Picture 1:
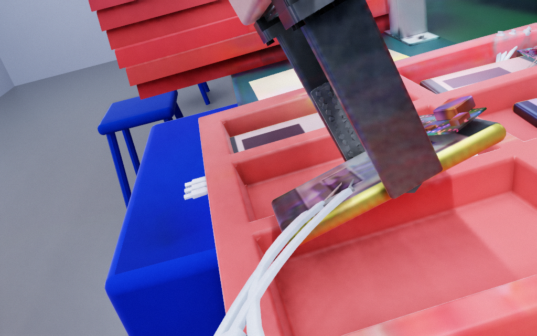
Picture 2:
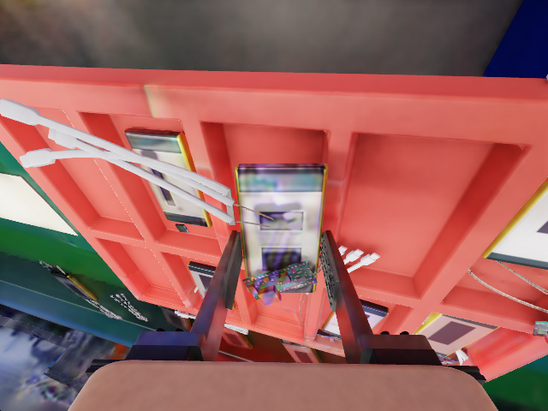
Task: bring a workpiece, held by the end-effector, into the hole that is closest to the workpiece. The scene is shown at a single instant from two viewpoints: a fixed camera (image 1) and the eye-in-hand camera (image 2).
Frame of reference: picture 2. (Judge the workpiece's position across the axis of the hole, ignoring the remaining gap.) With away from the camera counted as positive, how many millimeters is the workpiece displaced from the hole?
-17.6 mm
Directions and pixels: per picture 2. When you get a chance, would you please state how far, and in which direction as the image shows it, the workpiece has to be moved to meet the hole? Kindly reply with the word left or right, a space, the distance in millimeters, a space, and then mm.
left 14.4 mm
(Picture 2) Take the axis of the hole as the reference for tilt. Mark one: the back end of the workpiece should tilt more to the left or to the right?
left
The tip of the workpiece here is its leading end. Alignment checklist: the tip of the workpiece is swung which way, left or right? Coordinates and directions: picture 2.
left
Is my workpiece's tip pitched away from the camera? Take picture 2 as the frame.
Yes.
